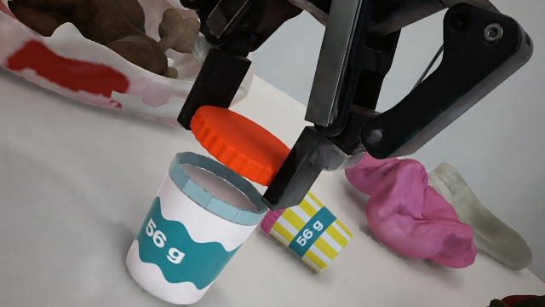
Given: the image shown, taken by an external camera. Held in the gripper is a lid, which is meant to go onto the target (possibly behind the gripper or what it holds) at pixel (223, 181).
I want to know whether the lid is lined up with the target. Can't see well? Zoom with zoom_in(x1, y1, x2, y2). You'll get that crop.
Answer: zoom_in(160, 60, 360, 260)
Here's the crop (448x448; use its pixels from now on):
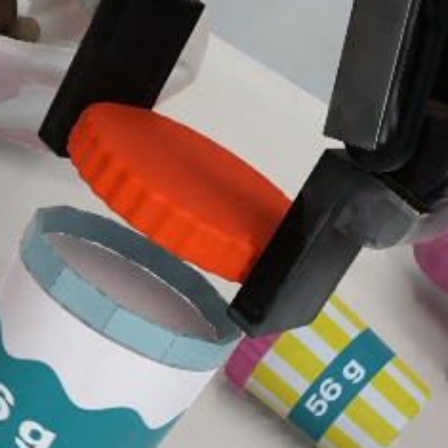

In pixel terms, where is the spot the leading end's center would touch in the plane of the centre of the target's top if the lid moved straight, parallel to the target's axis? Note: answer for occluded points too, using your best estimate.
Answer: (148, 268)

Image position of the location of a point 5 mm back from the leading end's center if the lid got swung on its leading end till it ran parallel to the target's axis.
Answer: (199, 187)

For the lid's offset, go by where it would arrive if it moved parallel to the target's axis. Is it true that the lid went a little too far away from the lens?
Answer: Yes

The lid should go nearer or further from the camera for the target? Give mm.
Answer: Nearer, 4 mm.

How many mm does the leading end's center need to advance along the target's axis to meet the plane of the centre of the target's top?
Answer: 14 mm

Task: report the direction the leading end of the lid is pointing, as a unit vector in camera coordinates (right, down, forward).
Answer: [-0.52, 0.80, 0.28]

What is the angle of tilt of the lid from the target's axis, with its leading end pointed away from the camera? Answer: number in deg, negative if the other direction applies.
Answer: +4

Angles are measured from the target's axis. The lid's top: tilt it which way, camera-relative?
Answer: Away from the camera.

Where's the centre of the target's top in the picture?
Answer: (141, 271)

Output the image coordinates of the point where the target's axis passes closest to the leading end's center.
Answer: (179, 210)
